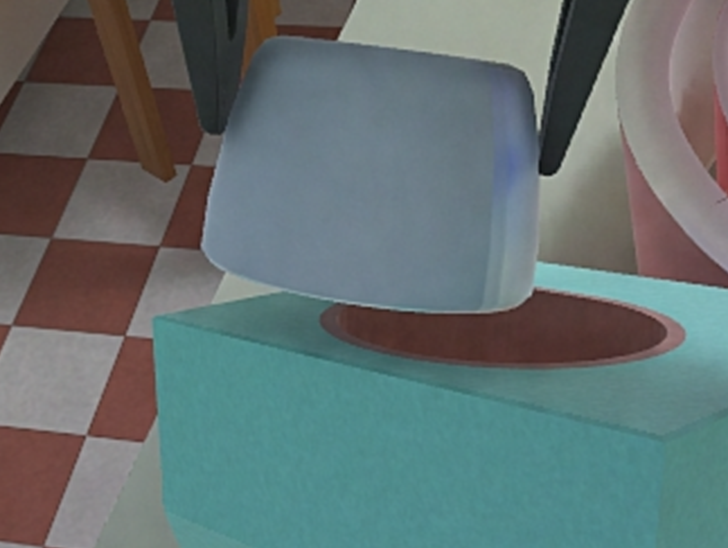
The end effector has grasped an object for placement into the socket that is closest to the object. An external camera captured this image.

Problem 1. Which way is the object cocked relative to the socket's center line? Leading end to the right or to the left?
Left
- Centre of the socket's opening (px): [499, 318]
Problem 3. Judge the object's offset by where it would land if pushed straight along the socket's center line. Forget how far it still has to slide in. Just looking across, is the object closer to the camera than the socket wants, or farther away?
closer
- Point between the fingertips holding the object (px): [381, 150]
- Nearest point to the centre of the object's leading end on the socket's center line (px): [501, 265]
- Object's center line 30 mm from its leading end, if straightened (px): [368, 103]
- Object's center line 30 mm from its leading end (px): [389, 104]
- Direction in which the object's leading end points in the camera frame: [-0.12, 0.93, 0.36]
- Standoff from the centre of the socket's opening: 10.3 mm
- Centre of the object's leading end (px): [367, 273]
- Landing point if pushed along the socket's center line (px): [367, 327]
